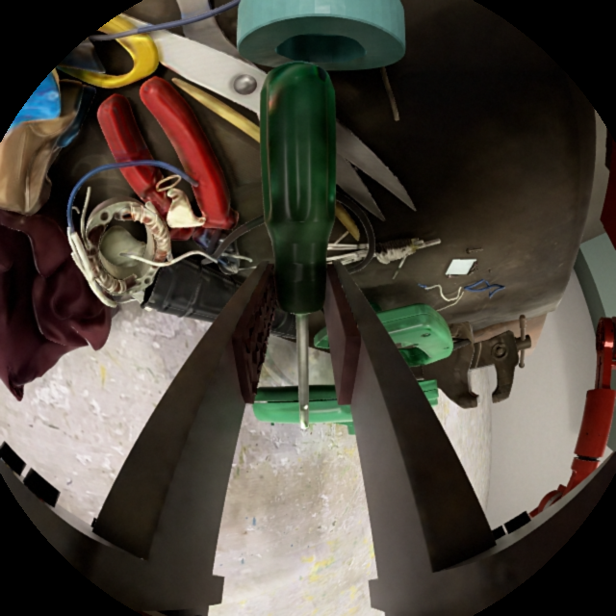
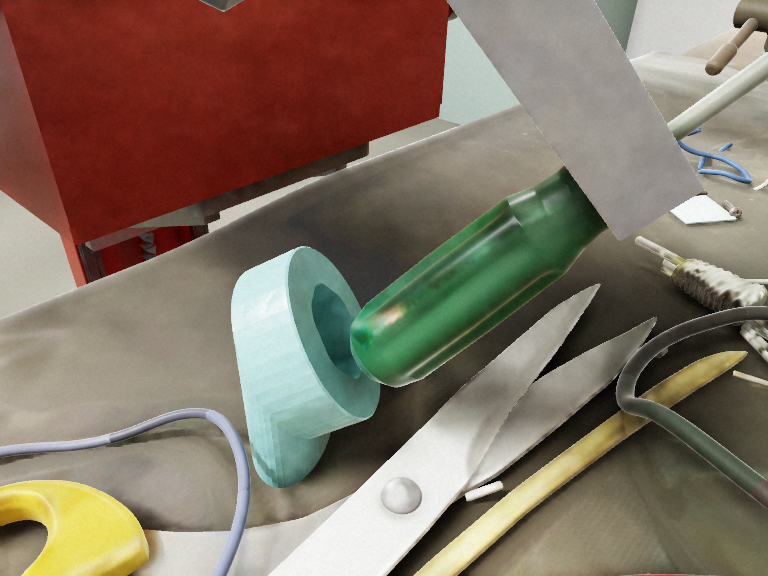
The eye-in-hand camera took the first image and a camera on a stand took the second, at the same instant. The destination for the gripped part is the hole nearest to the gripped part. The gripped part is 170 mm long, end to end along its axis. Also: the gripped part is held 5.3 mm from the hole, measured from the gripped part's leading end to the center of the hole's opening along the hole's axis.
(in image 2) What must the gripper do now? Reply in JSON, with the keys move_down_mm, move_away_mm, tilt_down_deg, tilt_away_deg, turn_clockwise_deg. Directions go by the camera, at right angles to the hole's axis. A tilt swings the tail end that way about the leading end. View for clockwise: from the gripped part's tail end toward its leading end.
{"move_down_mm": -12.1, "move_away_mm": 1.8, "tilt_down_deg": 14, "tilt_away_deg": 9, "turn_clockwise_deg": 0}
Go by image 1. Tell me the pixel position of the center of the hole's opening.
[321, 50]
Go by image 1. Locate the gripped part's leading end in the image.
[297, 68]
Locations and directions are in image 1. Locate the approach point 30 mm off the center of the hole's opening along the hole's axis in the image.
[320, 122]
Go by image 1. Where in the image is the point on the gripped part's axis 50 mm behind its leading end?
[298, 184]
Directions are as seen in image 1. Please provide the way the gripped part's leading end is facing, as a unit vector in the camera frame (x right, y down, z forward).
[-0.01, -0.93, -0.38]
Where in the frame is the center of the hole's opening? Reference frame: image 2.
[338, 330]
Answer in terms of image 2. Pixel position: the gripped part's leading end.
[365, 361]
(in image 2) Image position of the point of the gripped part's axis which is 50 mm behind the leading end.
[496, 264]
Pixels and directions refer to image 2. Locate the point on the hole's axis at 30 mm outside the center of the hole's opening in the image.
[425, 295]
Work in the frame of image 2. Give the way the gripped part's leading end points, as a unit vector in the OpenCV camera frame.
[-0.72, 0.58, 0.39]
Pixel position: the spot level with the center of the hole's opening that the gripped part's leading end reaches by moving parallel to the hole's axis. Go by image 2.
[350, 367]
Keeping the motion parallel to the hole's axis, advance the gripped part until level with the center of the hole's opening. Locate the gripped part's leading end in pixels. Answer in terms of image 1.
[297, 57]
